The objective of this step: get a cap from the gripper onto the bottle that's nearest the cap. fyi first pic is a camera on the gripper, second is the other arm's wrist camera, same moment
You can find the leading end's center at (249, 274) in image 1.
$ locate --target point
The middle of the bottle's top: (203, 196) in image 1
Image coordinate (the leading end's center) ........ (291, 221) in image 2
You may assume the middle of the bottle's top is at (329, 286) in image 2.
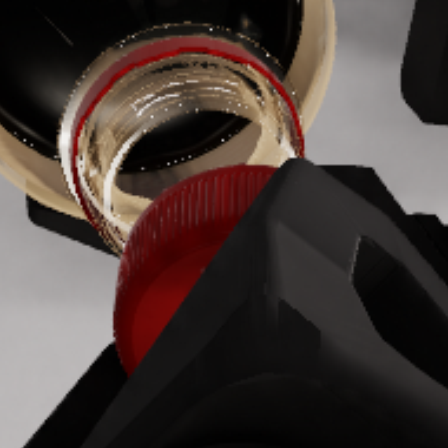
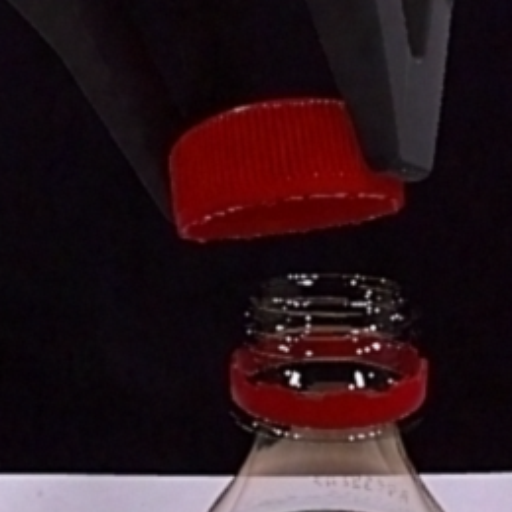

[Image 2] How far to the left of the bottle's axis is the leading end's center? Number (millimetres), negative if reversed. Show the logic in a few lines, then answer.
Leading end at (291, 221), bottle at (329, 286)
Gap along the axis ≈ 9.7 mm
Pushed straight on, it lands at (292, 291)
Its miss has a component of 36.8 px left
Scale that way ≈ 7.11 px/mm
Offset = 36.8 / 7.11 = 5.2 mm
Final answer: 5.2

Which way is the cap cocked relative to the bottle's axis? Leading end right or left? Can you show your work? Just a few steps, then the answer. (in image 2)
Leading end at (291, 221)
10 mm back along its center line: (282, 151)
If it were straight, that would be at (291, 148)
The difference has a component of 9.7 px left
At about 7.66 px/mm, that's 9.7 / 7.66 = 1.3 mm
Its tail end leans asin(1.3 / 10) = 7° that way, so its leading end points right
Final answer: right

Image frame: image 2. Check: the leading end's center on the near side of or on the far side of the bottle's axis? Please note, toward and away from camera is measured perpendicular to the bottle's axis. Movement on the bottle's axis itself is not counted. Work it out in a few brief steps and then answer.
Image 2: leading end at (291, 221), bottle at (329, 286)
Image 1: leading end at (249, 274), bottle at (203, 196)
Let g be the gap along the axis, d the offset away from image 2's camera, and s the offset to the right in image 2
s ≈ -5.2 mm
In image 2 it looks 8.8 mm out along the axis: 0.99 g + 0.17 d + 0.01 s = 8.8
In image 1 it looks 1.8 mm across the axis (right is positive): -0.89 d + 0.45 s = 1.8
Solving: g = 9.7 mm, d = -4.7 mm
Final answer: near side

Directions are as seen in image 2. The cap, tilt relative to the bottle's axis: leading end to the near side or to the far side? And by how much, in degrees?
near side, 10 degrees
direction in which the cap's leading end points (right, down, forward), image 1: [-0.02, -0.44, 0.90]
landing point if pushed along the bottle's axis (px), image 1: (234, 237)
